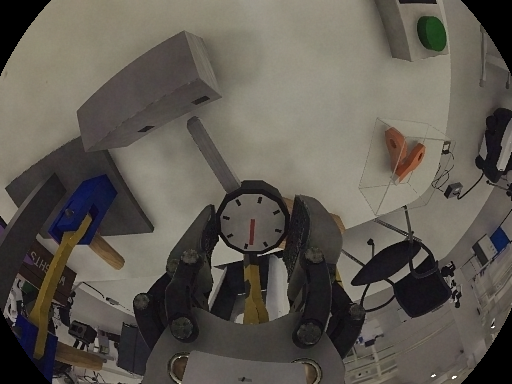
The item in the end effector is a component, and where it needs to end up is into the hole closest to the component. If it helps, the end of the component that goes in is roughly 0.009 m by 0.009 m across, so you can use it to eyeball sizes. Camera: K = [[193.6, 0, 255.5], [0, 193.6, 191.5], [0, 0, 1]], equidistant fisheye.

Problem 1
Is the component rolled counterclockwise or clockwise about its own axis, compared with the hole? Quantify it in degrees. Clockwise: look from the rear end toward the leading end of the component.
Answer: Hard to tell from this view: probably between 9° clockwise and 22° counterclockwise. I'd look again from closer, or from another side.

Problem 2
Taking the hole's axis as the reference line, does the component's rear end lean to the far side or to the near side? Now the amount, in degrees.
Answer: 0°

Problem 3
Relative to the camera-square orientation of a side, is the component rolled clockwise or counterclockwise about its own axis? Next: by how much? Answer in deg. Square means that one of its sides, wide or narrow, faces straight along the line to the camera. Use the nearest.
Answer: Hard to tell from this view: somewhere between 2° counterclockwise and 34° counterclockwise. I'd look again from closer, or from another side.

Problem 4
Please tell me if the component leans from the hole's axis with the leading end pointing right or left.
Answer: left

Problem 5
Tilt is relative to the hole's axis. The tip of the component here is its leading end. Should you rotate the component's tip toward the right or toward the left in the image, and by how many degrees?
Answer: Toward the right, 11°
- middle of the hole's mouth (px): [200, 100]
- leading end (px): [191, 118]
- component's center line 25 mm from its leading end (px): [213, 153]
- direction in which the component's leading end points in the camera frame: [-0.50, -0.83, -0.25]
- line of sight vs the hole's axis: 72°
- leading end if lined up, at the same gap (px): [204, 112]
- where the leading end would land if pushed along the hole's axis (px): [187, 106]
